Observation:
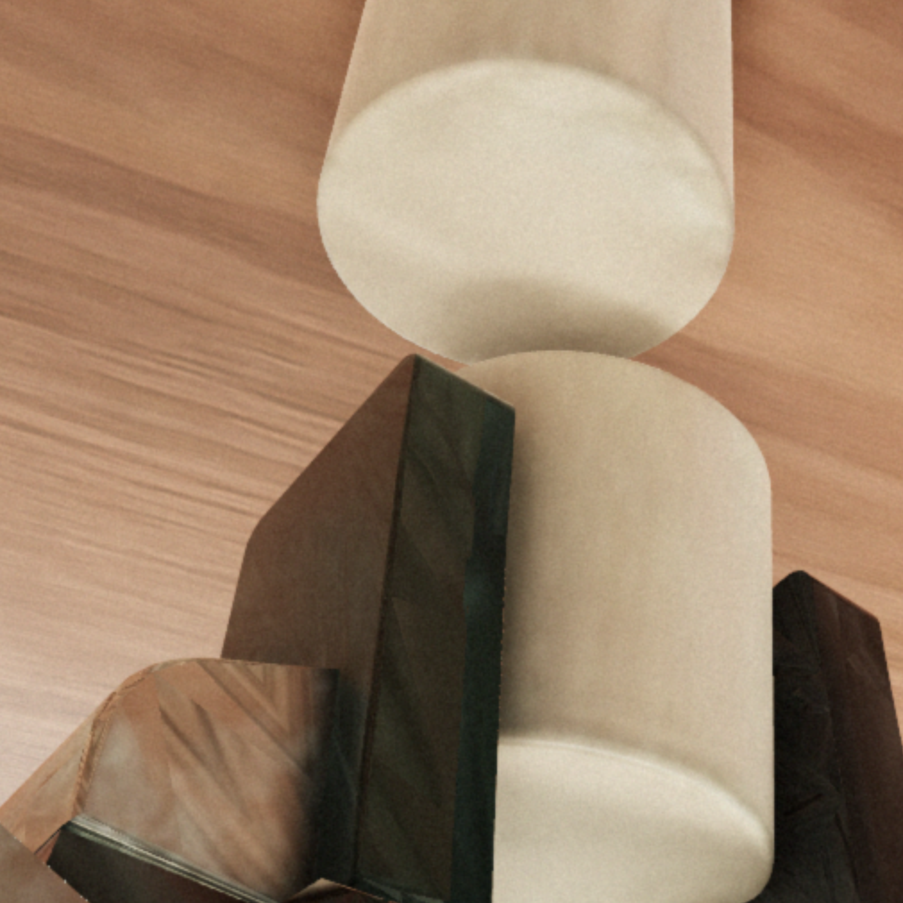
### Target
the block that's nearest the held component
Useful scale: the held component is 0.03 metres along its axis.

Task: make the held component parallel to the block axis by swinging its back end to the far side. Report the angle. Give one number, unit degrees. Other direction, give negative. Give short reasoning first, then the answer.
Leading end at [575, 484]
30 mm back along its center line: [536, 859]
If it were straight, that would be at [552, 871]
The difference has a component of 9.9 px to the near side
At about 6.42 px/mm, that's 9.9 / 6.42 = 1.5 mm
Its back end leans asin(1.5 / 30) = 3° that way, so its leading end points to the far side
Final answer: +3

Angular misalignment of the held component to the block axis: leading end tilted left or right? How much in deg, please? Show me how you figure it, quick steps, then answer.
Leading end at [575, 484]
30 mm back along its center line: [536, 859]
If it were straight, that would be at [552, 871]
The difference has a component of 17.7 px left
At about 16.37 px/mm, that's 17.7 / 16.37 = 1.1 mm
Its back end leans asin(1.1 / 30) = 2° that way, so its leading end points right
Final answer: right, 2°

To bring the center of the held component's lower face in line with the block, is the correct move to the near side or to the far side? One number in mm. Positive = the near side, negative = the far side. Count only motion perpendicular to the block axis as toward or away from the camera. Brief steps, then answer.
Leading end at [575, 484], block at [524, 240]
Gap along the axis ≈ 8.3 mm
Pushed straight on, it lands at [580, 400]
Its miss has a component of 154.1 px to the far side
Scale that way ≈ 9.44 px/mm
Offset = 154.1 / 9.44 = 16.3 mm
Final answer: +16.3
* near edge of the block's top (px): [533, 64]
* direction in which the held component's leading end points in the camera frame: [0.08, -0.75, 0.65]
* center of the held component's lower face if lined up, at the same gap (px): [515, 327]
